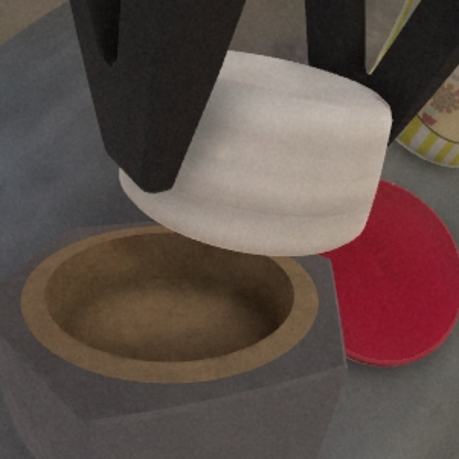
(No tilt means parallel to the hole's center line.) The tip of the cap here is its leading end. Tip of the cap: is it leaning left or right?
Left.
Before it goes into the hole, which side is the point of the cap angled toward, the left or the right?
It's angled toward the left.
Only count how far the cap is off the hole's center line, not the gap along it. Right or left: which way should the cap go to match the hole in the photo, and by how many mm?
Left, 12.6 mm
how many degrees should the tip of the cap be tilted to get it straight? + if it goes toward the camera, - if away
+9°
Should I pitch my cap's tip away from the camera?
No.
